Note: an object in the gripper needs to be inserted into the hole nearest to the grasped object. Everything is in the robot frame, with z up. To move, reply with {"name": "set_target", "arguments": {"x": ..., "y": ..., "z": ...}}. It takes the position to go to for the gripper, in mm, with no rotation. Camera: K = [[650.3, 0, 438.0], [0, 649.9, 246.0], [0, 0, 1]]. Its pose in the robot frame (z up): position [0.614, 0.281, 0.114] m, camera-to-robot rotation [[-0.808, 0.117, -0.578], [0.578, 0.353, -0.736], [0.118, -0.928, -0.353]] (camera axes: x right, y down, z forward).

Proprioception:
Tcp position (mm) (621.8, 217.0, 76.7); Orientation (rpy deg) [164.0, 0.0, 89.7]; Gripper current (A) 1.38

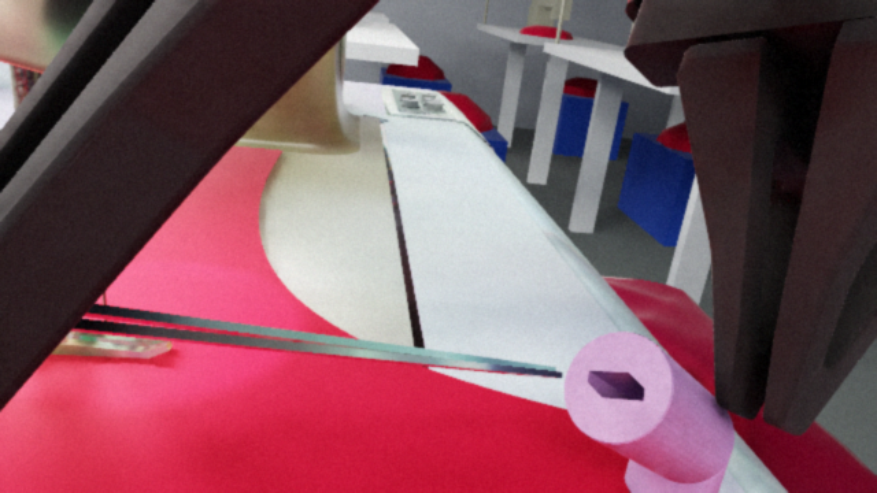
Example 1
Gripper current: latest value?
1.38 A

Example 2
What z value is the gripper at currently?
76.7 mm
